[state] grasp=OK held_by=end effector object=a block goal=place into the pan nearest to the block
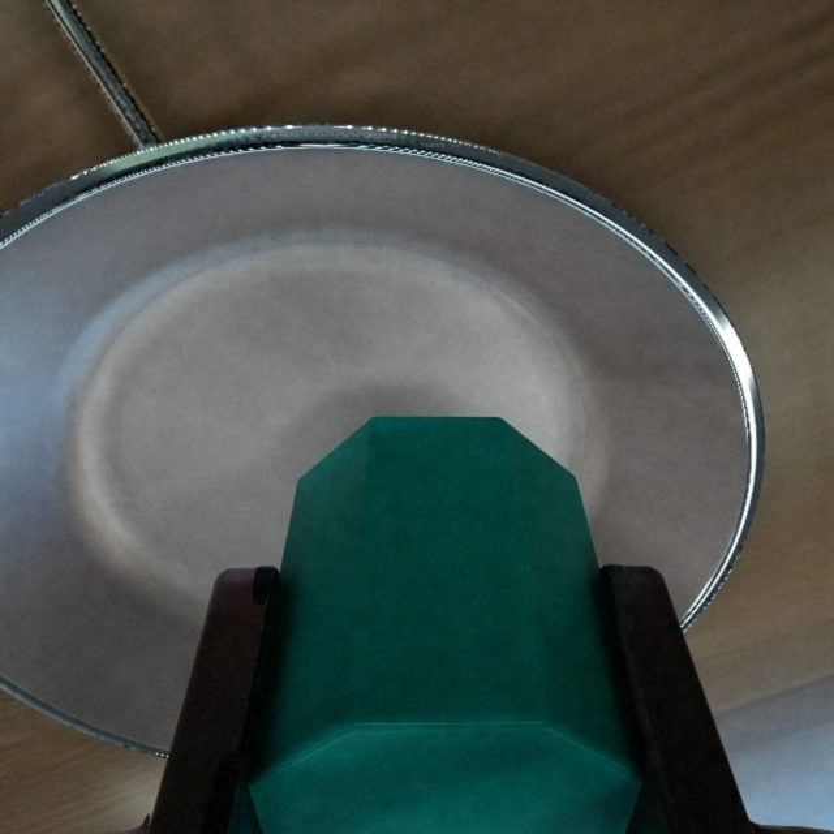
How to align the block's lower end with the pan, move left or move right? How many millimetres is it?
left, 14.4 mm
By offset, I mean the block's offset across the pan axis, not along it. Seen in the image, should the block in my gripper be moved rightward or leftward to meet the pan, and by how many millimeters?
Leftward, 14.4 mm
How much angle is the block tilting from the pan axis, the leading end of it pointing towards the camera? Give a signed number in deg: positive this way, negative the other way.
1
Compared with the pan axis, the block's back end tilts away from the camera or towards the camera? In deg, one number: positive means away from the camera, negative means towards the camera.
1
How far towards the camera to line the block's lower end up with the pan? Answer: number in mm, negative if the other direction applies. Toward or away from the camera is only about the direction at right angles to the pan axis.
-16.4
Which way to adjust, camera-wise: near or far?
Far.
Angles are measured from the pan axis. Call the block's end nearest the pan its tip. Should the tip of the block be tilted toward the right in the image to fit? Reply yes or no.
no
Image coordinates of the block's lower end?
[436, 514]
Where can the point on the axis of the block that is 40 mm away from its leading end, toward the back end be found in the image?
[445, 812]
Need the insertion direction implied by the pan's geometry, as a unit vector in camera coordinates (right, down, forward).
[-0.09, -0.59, 0.80]
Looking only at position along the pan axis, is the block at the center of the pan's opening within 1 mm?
no
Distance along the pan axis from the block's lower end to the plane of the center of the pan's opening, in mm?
6.6 mm
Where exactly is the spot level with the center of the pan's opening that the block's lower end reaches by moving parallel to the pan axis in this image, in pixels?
[431, 483]
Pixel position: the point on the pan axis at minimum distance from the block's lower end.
[345, 597]
